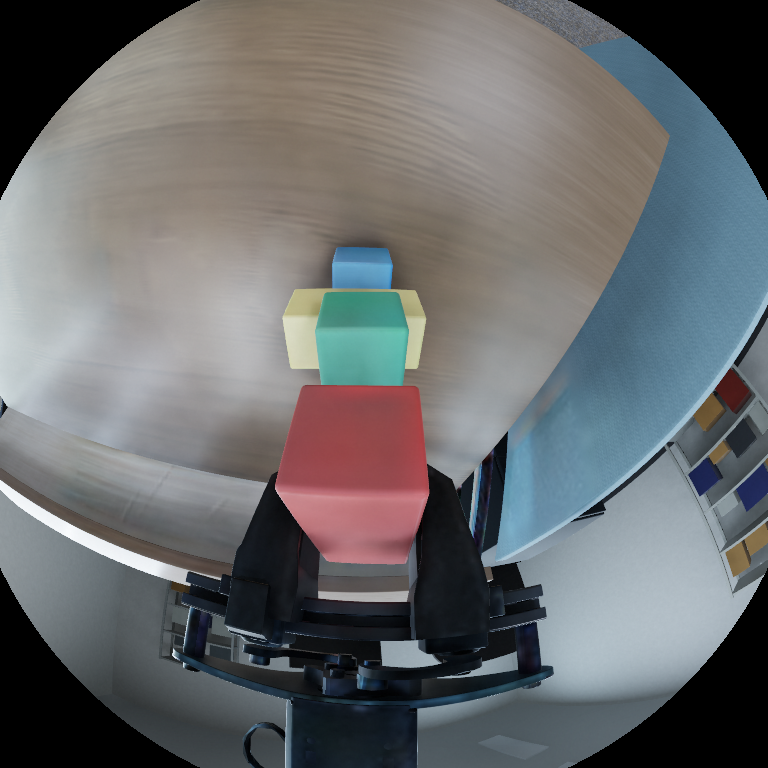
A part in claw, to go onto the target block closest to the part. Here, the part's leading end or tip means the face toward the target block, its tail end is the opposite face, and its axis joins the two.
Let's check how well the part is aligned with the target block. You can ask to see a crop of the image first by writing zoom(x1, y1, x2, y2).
zoom(90, 220, 500, 630)
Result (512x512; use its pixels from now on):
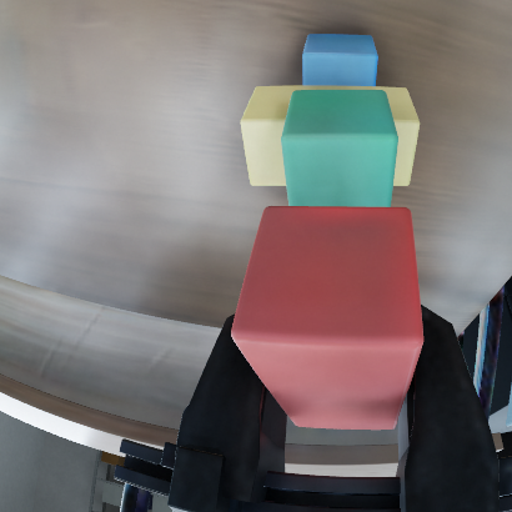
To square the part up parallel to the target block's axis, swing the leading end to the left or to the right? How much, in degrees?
4.5° left
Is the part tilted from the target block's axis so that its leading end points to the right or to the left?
Right
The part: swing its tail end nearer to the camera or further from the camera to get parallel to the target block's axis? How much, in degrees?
0.8° nearer
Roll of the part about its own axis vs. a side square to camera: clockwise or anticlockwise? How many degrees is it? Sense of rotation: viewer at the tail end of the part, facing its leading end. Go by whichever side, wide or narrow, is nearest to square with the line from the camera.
4.7° anticlockwise
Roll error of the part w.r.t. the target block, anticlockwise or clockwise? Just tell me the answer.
Anticlockwise
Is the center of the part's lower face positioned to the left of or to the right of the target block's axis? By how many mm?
0.4 mm right
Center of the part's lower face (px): (343, 291)
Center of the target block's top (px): (340, 223)
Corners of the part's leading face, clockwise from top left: (263, 202), (411, 203), (393, 342), (303, 340)
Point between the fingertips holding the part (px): (341, 341)
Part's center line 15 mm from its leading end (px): (340, 343)
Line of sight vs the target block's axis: 45.3°
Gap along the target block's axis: 24.4 mm
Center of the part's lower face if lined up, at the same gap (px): (342, 291)
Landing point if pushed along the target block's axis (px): (341, 223)
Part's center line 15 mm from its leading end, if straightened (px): (345, 343)
